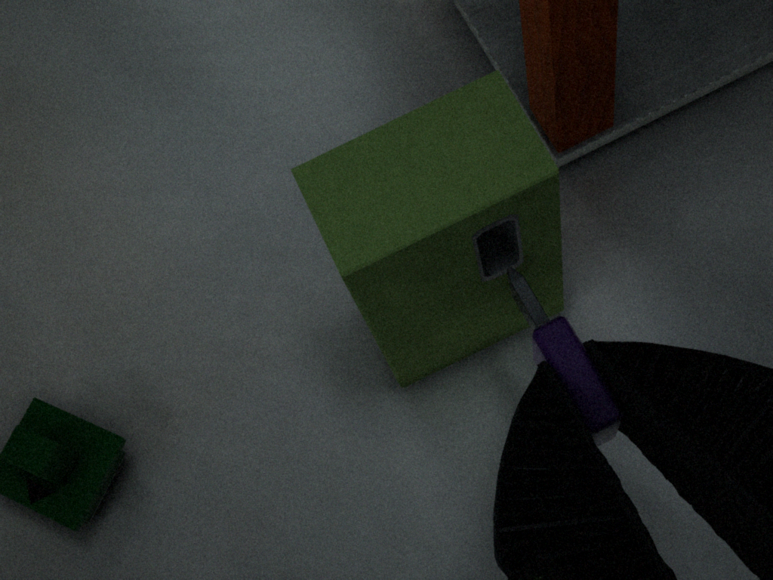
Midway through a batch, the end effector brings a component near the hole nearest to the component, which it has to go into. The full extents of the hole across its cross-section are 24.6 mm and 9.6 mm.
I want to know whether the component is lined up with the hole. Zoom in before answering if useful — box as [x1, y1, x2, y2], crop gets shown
[390, 170, 750, 530]
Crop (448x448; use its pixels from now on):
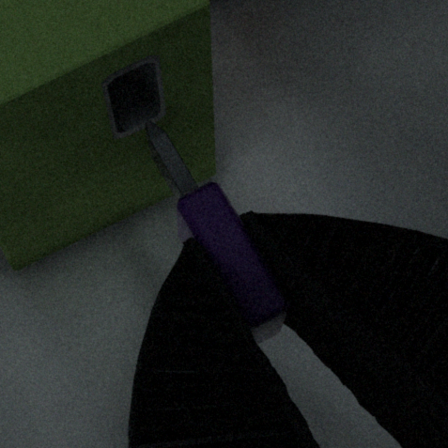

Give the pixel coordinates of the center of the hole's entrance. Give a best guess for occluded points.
(135, 99)

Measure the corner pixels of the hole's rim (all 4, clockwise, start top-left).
(106, 82), (154, 59), (161, 114), (117, 135)

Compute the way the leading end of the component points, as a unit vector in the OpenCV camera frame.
[-0.45, -0.83, 0.34]

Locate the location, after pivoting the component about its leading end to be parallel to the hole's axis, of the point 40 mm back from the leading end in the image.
(247, 306)

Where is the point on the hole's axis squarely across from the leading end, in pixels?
(140, 109)

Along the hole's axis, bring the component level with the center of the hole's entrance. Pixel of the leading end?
(142, 117)

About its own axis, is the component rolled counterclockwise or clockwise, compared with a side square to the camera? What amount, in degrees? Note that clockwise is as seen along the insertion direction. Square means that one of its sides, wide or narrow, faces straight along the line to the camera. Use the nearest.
clockwise, 8°

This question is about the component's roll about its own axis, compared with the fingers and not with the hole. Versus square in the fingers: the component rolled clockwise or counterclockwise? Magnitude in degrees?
counterclockwise, 1°

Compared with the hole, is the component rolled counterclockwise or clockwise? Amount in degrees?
counterclockwise, 1°

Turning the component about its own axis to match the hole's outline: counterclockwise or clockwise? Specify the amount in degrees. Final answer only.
clockwise, 1°

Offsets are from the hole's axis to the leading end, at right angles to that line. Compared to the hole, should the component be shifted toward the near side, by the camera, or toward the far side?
Toward the near side, 9.6 mm.

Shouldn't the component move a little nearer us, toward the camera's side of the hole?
Yes

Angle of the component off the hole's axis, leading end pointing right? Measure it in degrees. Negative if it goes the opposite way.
-2

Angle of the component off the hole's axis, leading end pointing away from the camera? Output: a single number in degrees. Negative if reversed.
-5

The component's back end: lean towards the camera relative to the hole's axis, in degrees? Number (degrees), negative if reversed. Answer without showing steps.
-5
